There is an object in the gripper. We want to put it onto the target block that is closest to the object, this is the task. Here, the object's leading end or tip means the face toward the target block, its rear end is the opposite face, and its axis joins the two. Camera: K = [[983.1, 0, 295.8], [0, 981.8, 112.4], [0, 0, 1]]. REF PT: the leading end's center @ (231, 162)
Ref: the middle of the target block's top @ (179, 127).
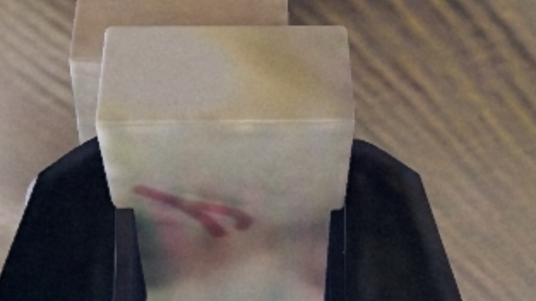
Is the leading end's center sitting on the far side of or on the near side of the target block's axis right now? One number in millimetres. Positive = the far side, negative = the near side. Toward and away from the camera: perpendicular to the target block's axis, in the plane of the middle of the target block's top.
5.3

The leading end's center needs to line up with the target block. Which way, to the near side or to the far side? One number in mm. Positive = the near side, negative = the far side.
5.3

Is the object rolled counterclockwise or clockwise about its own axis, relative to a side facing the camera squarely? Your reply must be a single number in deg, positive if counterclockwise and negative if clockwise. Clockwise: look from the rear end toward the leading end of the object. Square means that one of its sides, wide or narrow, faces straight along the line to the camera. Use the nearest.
1

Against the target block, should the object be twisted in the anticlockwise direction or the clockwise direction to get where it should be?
clockwise

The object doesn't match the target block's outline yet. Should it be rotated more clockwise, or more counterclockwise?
It should be rotated more clockwise.

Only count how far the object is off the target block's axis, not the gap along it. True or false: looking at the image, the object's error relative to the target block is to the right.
True

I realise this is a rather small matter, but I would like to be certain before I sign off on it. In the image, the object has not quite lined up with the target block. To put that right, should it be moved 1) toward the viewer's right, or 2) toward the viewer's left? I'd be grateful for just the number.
2

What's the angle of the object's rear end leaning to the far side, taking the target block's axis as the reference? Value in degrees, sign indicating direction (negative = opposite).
-1
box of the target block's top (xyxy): [65, 58, 291, 184]
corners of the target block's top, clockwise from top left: (65, 58), (291, 67), (273, 184), (83, 179)
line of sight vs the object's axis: 56°
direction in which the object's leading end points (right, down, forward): [-0.04, -0.80, 0.60]
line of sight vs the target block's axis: 55°
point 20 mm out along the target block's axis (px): (173, 255)
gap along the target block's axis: 2.2 mm
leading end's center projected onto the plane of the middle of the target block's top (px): (231, 149)
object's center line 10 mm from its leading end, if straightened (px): (231, 223)
